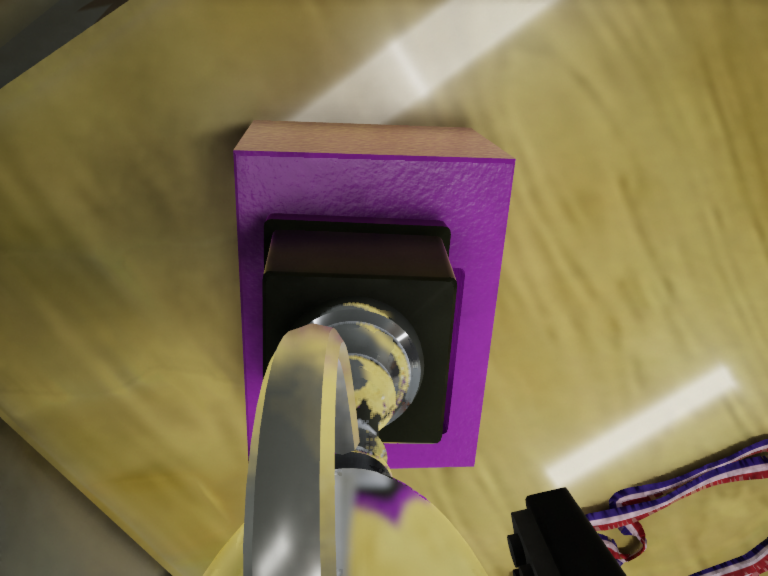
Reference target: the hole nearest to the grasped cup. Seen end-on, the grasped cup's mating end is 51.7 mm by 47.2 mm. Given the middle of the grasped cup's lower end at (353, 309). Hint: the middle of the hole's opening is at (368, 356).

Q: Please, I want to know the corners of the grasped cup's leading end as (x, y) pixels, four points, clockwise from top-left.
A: (267, 212), (446, 220), (430, 394), (267, 391)
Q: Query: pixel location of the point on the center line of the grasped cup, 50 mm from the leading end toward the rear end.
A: (359, 396)
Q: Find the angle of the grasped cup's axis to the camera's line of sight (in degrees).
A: 20°
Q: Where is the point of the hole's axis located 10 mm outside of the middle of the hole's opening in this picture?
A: (371, 374)
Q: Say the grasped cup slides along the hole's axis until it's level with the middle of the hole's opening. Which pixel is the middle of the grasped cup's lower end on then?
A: (352, 300)
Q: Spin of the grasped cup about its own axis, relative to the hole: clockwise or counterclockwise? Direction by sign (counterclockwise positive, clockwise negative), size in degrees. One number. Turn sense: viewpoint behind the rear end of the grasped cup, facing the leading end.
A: -1
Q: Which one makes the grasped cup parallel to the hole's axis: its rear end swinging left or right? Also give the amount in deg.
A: right, 1°
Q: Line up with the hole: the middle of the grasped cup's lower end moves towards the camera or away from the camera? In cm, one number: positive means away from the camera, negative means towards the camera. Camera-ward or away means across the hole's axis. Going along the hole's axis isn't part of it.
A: 1.89
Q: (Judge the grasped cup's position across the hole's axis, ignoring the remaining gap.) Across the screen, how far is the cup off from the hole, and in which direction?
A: 2.4 mm to the left
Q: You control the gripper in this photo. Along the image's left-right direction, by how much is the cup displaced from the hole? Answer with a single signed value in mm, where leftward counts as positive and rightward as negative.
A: +2.4 mm
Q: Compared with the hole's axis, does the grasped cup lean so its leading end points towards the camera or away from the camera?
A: away
